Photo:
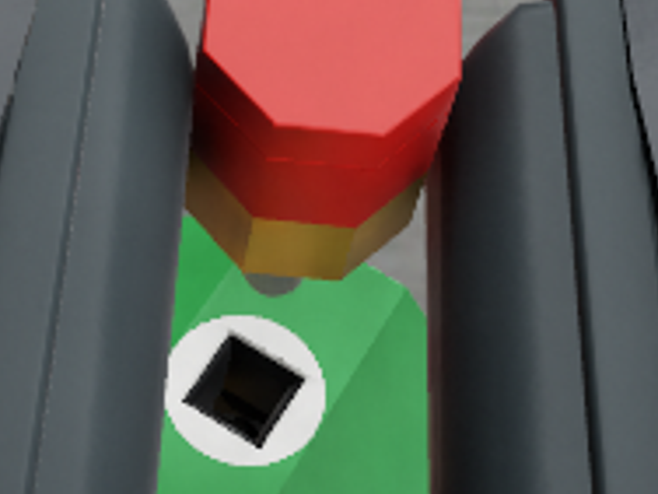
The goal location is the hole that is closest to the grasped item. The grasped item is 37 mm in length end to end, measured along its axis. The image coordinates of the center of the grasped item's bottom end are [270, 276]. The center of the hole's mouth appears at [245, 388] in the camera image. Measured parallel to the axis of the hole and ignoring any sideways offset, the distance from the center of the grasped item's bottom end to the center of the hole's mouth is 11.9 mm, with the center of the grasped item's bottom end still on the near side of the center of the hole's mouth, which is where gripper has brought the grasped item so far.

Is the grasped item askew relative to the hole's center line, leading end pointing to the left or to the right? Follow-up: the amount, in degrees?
0 degrees
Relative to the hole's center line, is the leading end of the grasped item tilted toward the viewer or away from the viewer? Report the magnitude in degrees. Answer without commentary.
7 degrees away
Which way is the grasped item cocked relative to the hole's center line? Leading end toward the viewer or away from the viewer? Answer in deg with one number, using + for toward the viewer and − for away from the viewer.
-7
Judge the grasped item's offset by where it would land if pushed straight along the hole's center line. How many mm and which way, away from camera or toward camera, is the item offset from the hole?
3 mm away from the camera.
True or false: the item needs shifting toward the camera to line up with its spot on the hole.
True
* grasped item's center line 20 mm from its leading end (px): [301, 150]
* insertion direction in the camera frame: [-0.14, 0.72, 0.68]
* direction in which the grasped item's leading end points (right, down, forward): [-0.11, 0.63, 0.77]
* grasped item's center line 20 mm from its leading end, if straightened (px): [308, 120]
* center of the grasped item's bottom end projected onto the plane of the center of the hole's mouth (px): [251, 356]
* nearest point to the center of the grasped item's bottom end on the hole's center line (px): [264, 309]
